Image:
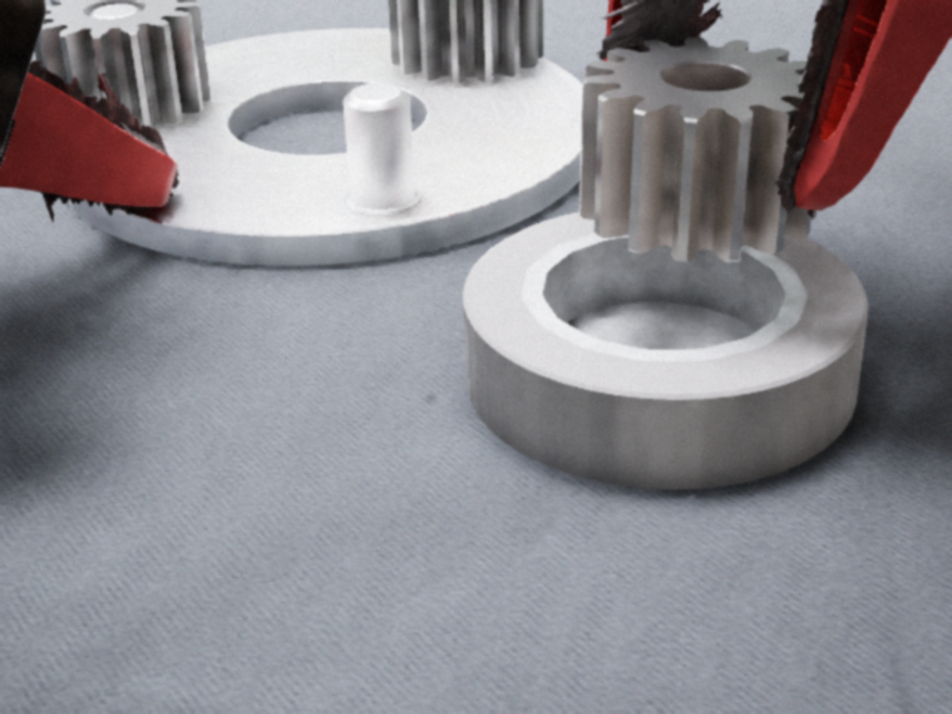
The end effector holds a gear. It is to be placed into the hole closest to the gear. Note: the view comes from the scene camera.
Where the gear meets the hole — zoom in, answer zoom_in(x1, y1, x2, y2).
zoom_in(412, 0, 952, 540)
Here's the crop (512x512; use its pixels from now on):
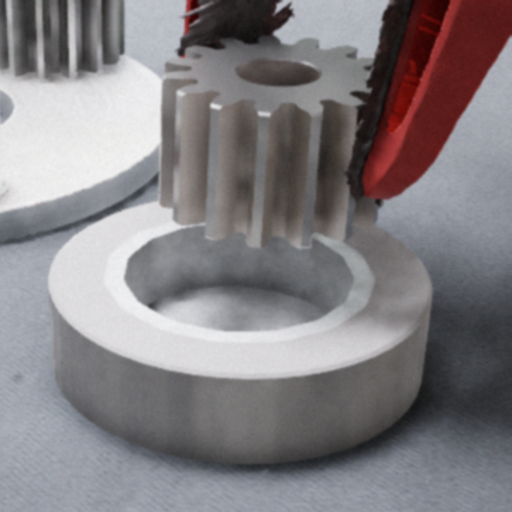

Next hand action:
Move the gear 5.3 mm to the left and 5.3 mm nearer to the camera. Then guide it straight in.

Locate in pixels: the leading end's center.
(269, 200)

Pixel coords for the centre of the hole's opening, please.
(237, 273)

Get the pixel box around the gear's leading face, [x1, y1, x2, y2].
[159, 157, 382, 249]

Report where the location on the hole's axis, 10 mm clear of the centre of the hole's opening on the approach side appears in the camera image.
(239, 227)

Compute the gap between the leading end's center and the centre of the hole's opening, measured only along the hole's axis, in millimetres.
13.3

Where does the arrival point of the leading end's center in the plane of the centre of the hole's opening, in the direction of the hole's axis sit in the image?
(265, 262)

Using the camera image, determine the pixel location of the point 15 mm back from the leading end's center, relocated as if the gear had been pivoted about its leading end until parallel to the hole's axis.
(273, 127)
